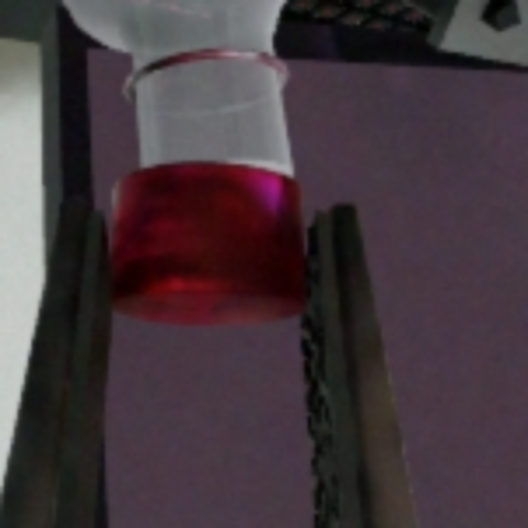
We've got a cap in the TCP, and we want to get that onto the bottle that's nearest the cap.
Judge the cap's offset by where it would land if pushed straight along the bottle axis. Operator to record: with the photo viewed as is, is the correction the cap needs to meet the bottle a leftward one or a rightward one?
Rightward
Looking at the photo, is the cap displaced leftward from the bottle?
Yes
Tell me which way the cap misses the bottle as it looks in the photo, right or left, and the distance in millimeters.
Left, 2.0 millimeters
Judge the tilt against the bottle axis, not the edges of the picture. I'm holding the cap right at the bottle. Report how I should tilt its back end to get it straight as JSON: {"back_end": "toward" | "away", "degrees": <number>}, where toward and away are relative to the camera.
{"back_end": "away", "degrees": 2}
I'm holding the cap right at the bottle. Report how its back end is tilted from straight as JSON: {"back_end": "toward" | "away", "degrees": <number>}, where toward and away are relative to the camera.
{"back_end": "toward", "degrees": 2}
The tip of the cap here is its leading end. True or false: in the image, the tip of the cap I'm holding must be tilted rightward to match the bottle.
False
